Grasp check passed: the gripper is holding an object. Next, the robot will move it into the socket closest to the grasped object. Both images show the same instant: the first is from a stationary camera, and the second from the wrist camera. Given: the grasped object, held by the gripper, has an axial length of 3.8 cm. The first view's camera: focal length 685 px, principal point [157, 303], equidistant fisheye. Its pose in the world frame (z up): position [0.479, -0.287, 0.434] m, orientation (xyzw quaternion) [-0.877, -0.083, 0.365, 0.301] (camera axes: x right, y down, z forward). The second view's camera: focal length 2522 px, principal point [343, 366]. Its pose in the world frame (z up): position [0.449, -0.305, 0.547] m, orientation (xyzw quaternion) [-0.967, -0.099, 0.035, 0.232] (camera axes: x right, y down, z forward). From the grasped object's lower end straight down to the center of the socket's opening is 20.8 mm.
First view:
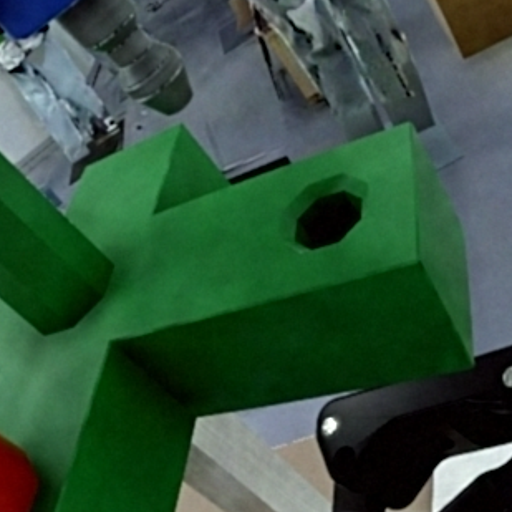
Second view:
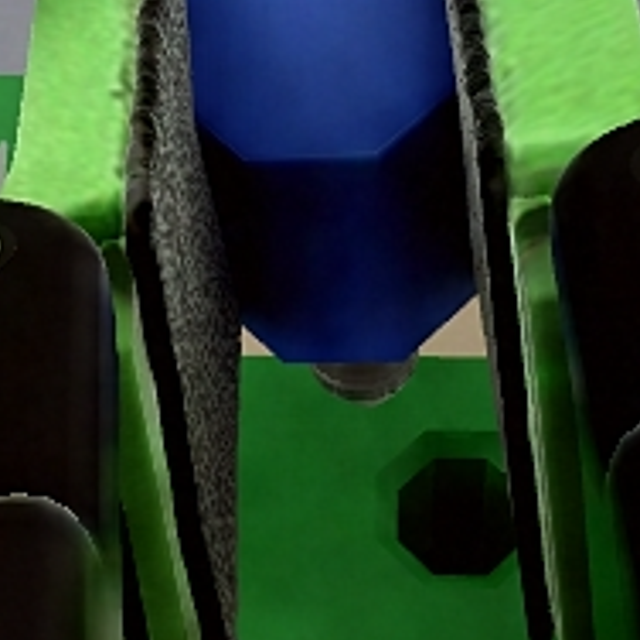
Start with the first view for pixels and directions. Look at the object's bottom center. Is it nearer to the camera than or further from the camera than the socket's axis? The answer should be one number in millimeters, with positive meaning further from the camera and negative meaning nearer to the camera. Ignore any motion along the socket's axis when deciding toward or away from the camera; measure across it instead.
+2.4

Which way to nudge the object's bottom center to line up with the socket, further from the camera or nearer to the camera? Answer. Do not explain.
Nearer

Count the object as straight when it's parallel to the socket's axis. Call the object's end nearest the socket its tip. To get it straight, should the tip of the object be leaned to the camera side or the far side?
Lean it 2.3° to the far side.

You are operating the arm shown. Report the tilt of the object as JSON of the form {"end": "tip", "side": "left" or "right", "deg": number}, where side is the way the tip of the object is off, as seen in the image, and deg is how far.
{"end": "tip", "side": "right", "deg": 2.4}

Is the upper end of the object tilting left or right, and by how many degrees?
Left, 2.4 degrees

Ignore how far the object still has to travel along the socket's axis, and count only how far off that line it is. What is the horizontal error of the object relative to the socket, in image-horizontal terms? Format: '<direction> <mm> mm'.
left 5.8 mm

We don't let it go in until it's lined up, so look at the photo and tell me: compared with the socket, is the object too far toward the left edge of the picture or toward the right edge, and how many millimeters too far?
Toward the left edge, 5.8 mm

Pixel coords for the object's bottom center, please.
[180, 105]

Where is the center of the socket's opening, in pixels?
[322, 211]

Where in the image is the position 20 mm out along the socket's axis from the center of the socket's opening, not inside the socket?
[234, 85]

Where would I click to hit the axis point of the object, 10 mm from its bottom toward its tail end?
[120, 37]

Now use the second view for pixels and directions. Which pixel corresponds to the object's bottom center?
[367, 381]

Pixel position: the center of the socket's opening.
[461, 507]

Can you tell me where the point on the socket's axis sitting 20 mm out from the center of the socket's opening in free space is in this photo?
[467, 378]

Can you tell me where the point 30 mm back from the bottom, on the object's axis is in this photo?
[328, 115]

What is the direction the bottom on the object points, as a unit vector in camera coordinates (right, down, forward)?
[0.08, 0.47, 0.88]

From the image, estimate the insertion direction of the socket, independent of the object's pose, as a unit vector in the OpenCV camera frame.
[0.02, 0.46, 0.89]

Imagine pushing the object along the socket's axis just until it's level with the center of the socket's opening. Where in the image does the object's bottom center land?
[371, 515]

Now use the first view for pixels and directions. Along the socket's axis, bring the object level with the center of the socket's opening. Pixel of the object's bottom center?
[277, 229]
